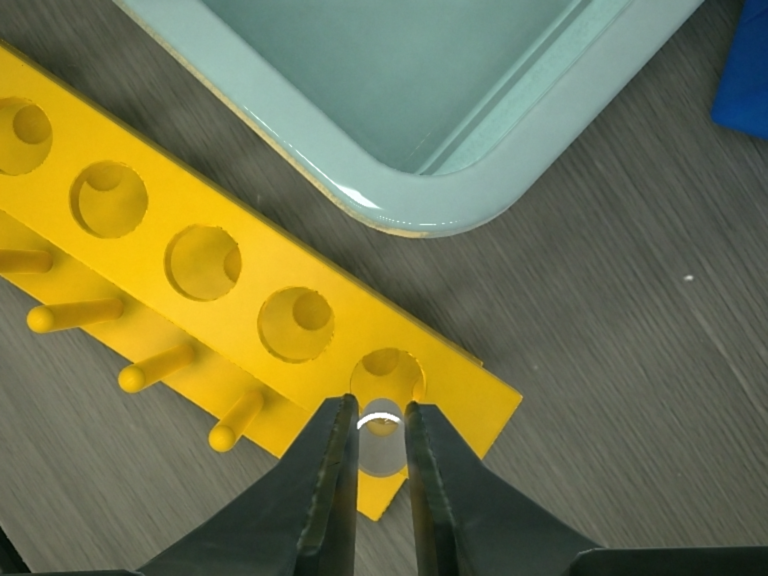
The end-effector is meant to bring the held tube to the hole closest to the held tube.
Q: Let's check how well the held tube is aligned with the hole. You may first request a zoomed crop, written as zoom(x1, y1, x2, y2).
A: zoom(270, 230, 540, 500)
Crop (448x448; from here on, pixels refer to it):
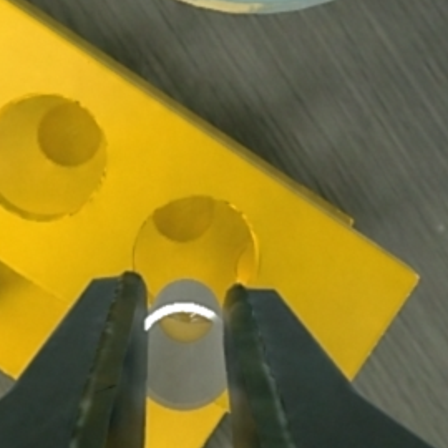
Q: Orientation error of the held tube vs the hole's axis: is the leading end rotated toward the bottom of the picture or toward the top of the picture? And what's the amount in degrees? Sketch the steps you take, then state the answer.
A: Leading end at (186, 310)
50 mm back along its center line: (184, 337)
If it were straight, that would be at (199, 382)
The difference has a component of 44.4 px toward the top of the picture
At about 7.5 px/mm, that's 44.4 / 7.5 = 5.9 mm
Its tail end leans asin(5.9 / 50) = 7° that way, so its leading end points toward the bottom of the picture
Answer: Down, 7°
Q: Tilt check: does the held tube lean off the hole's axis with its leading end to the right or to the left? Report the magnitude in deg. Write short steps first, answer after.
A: Leading end at (186, 310)
50 mm back along its center line: (184, 337)
If it were straight, that would be at (199, 382)
The difference has a component of 14.2 px to the left
At about 7.53 px/mm, that's 14.2 / 7.53 = 1.9 mm
Its tail end leans asin(1.9 / 50) = 2° that way, so its leading end points to the right
Answer: Right, 2°
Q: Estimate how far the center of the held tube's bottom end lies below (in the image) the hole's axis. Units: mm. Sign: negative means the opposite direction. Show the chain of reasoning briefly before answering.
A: Leading end at (186, 310), hole at (196, 258)
Gap along the axis ≈ 2.2 mm
Pushed straight in, it lands at (185, 308)
Its miss has a component of 49.5 px toward the bottom of the picture
Scale that way ≈ 5.74 px/mm
Offset = 49.5 / 5.74 = 8.6 mm
Answer: 8.6
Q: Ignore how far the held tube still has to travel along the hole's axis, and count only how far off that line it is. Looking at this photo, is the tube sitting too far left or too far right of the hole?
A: It's sitting too far left.
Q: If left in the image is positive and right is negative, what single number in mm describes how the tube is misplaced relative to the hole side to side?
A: +1.9 mm
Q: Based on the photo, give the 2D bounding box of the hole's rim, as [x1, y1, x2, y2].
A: [134, 196, 259, 320]
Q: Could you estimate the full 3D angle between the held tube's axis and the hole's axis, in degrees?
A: 7°
